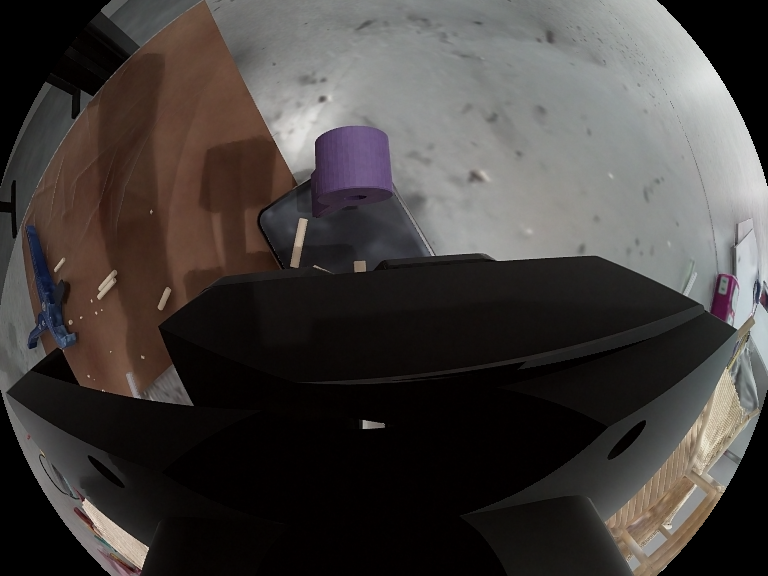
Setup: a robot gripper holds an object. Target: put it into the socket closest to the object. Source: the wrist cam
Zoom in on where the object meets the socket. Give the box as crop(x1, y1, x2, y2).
crop(270, 170, 410, 310)
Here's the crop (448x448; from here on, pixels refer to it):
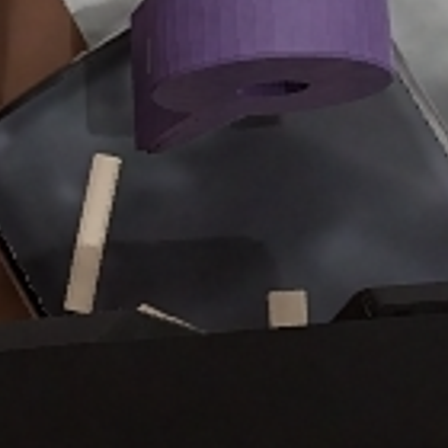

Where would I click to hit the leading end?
(286, 291)

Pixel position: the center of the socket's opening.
(272, 89)

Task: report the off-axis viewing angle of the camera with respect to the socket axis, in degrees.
76.4 deg

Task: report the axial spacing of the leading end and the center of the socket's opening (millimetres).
26.1 mm

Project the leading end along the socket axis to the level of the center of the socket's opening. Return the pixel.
(270, 92)

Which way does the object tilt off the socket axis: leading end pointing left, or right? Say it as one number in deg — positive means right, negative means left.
-0.3
